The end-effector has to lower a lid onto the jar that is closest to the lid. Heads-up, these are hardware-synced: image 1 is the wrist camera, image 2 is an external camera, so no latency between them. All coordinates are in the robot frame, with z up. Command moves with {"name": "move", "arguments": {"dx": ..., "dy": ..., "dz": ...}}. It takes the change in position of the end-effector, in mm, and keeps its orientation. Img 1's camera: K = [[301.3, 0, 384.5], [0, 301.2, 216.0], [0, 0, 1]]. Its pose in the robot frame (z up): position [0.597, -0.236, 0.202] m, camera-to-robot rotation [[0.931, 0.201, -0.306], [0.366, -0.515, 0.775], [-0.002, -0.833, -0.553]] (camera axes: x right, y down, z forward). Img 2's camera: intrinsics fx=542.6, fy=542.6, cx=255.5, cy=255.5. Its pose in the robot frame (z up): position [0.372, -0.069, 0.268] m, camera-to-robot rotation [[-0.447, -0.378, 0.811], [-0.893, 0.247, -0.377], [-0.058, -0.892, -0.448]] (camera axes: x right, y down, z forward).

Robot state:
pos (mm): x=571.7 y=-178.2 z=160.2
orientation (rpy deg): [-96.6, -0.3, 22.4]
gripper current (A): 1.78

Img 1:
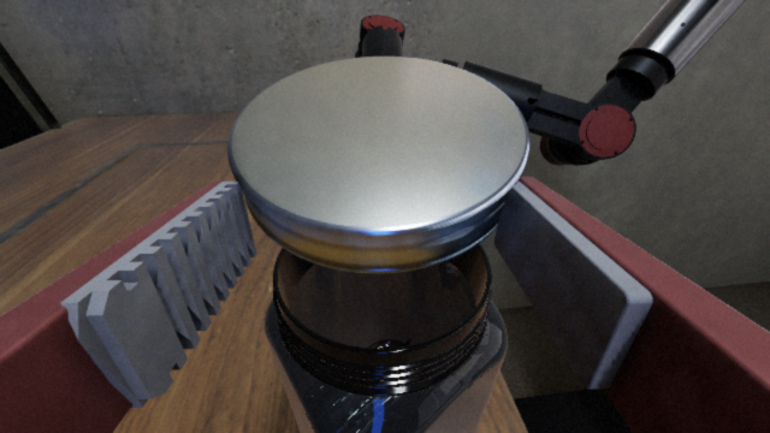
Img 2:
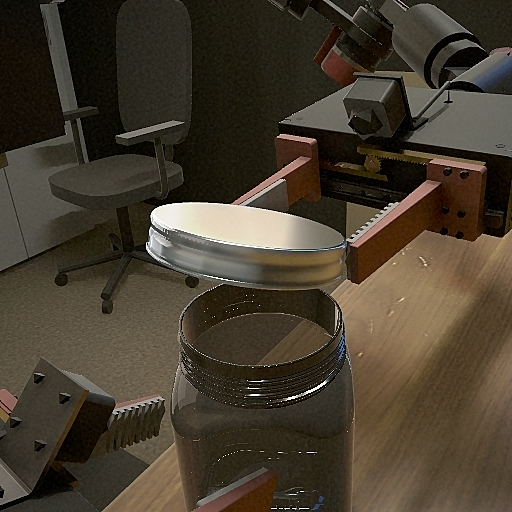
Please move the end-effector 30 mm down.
{"name": "move", "arguments": {"dx": 0.0, "dy": 0.0, "dz": -30.0}}

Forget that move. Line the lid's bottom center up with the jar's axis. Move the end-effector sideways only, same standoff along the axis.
{"name": "move", "arguments": {"dx": 2.7, "dy": -7.0, "dz": 0.0}}
